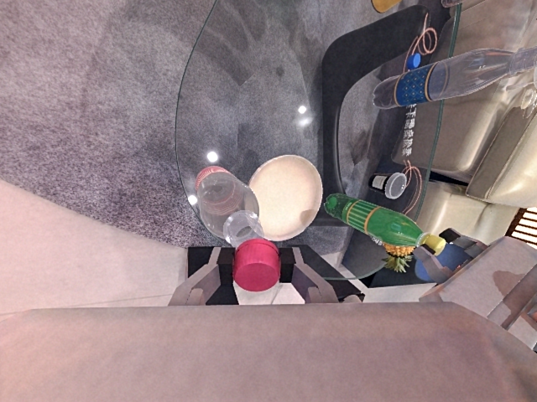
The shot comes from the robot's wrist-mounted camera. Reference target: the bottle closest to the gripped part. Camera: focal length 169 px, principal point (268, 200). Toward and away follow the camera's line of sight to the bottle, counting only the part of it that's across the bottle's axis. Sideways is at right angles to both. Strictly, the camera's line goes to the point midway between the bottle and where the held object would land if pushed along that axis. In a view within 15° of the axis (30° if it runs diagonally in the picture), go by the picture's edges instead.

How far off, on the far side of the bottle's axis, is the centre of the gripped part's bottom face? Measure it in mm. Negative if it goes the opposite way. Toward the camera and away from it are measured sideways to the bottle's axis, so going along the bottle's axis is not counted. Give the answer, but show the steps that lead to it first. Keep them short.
Leading end at (257, 255), bottle at (248, 238)
Gap along the axis ≈ 11.3 mm
Pushed straight on, it lands at (252, 246)
Its miss has a component of 8.6 px farther from the camera
Scale that way ≈ 1.05 px/mm
Offset = 8.6 / 1.05 = 8.2 mm
Answer: 8.2
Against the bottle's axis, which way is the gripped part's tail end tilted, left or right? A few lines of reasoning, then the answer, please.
Leading end at (257, 255)
10 mm back along its center line: (256, 266)
If it were straight, that would be at (262, 263)
The difference has a component of 6.0 px left
At about 1.53 px/mm, that's 6.0 / 1.53 = 3.9 mm
Its tail end leans asin(3.9 / 10) = 23° that way, so its leading end points right
Answer: Left
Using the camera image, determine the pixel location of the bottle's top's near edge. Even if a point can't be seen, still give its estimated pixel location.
(241, 226)
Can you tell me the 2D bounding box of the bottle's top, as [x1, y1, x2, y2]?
[232, 223, 264, 253]
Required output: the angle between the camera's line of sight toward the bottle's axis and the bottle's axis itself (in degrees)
35
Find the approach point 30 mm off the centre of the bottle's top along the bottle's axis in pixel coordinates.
(263, 262)
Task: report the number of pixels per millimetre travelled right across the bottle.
1.3
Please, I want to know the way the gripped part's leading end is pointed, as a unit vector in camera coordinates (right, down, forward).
[-0.05, -0.47, 0.88]
